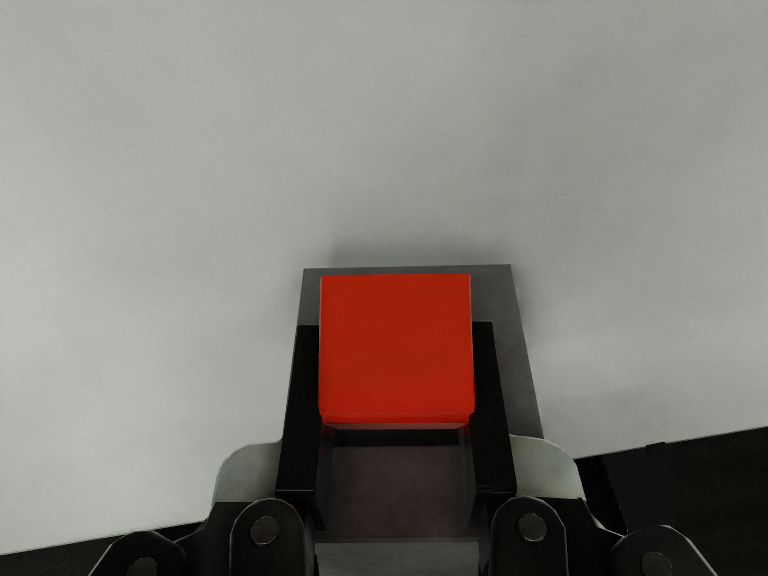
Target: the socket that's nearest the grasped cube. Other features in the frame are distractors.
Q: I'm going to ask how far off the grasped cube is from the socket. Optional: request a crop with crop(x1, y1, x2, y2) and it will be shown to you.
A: crop(280, 210, 570, 500)
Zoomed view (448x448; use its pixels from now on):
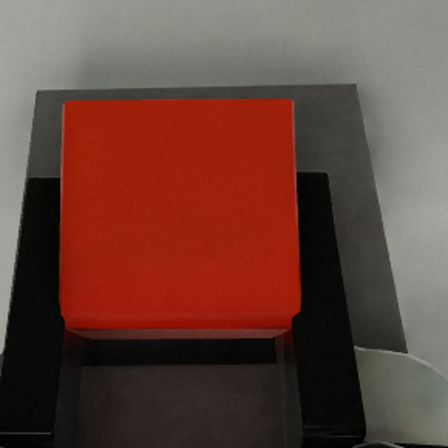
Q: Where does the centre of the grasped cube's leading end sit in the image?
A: (179, 242)
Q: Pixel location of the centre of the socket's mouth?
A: (178, 263)
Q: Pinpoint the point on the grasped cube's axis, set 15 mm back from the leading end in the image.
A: (179, 227)
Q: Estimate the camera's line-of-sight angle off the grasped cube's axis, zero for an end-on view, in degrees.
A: 8.1°
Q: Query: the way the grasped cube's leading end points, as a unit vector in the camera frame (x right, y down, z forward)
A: [0.02, 0.27, 0.96]
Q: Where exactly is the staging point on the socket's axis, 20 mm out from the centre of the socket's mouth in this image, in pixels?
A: (175, 191)
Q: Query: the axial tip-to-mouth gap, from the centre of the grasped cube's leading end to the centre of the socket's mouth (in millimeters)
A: 7.2 mm
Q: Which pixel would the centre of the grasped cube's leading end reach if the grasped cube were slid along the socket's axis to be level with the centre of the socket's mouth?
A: (180, 267)
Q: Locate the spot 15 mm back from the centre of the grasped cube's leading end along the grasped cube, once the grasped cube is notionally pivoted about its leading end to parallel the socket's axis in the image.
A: (177, 185)
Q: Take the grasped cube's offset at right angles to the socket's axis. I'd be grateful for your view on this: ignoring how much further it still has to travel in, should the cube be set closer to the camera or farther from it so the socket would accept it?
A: farther
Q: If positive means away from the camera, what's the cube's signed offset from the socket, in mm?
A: -0.6 mm
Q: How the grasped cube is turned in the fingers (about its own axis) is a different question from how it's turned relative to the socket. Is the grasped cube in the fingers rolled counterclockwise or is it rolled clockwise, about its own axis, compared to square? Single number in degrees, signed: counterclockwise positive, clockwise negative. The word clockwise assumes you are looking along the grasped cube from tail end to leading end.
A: -0.2
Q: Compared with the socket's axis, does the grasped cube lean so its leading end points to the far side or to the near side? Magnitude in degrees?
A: far side, 25.0°
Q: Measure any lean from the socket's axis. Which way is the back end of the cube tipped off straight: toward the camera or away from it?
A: The back end is tipped toward the camera.
